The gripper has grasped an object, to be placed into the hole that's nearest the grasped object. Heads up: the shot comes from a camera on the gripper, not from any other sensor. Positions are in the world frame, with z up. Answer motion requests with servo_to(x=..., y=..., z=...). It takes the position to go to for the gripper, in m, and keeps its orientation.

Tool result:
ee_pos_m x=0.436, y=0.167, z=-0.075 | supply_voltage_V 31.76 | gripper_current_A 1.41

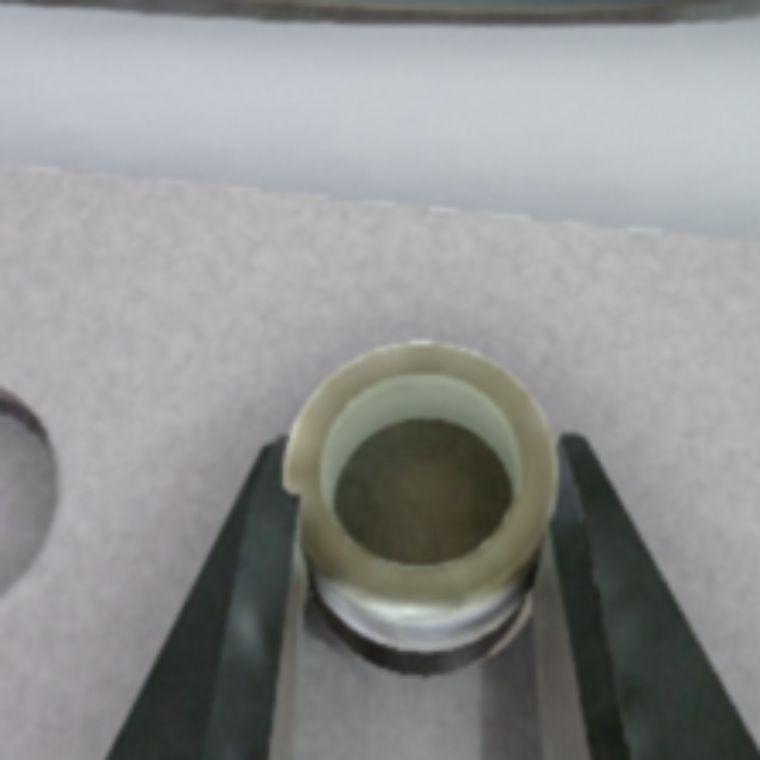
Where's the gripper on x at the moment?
0.436
